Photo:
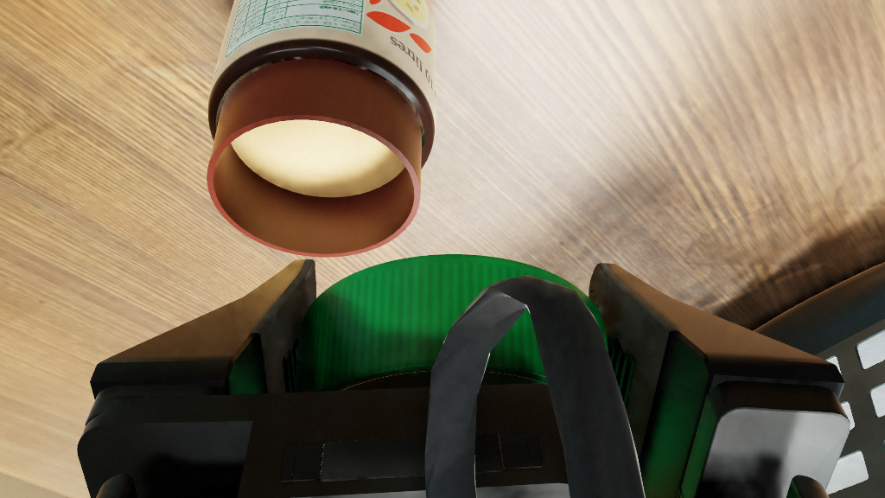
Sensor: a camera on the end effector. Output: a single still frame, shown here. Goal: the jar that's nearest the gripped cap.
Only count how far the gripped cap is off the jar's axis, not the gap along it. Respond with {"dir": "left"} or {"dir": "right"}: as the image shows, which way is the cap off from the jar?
{"dir": "right"}
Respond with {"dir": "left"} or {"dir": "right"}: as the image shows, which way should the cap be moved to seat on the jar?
{"dir": "left"}
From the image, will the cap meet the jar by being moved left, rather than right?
Yes
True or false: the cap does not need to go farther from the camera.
False
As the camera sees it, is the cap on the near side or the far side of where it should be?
the near side
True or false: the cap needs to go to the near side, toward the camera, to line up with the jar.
False
